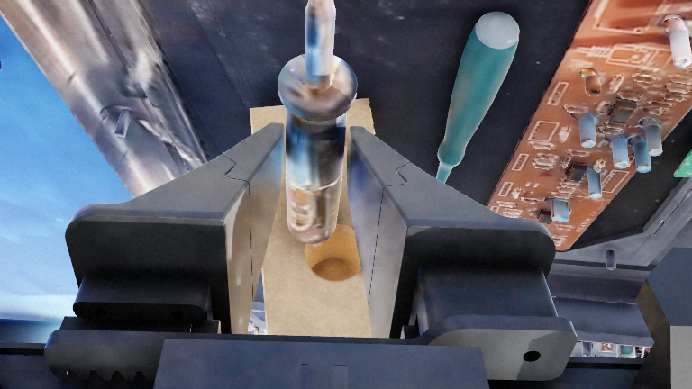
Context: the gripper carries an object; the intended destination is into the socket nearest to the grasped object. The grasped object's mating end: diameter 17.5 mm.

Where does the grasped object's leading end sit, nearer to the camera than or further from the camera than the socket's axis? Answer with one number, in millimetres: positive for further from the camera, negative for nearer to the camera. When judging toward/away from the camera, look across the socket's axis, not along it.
10

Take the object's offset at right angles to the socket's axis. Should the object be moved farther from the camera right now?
No

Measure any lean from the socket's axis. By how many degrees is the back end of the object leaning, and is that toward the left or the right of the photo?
2°, toward the right.

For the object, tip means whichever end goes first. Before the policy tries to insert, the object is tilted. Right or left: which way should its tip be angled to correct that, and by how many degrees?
Right, 2 degrees

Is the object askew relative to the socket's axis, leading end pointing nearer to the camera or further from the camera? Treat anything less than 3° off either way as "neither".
neither

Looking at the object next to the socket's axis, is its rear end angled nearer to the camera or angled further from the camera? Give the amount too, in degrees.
0°

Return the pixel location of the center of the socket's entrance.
(335, 251)

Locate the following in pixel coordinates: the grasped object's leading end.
(312, 223)

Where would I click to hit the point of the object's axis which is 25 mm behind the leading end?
(313, 189)

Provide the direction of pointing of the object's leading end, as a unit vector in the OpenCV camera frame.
[-0.06, 0.47, 0.88]

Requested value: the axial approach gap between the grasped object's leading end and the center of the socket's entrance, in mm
2

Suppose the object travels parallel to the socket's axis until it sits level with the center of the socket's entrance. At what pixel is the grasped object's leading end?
(312, 225)

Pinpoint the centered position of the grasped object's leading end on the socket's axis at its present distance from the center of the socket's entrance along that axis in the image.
(335, 250)

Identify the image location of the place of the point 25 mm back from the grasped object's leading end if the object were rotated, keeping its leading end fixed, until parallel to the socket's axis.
(310, 190)
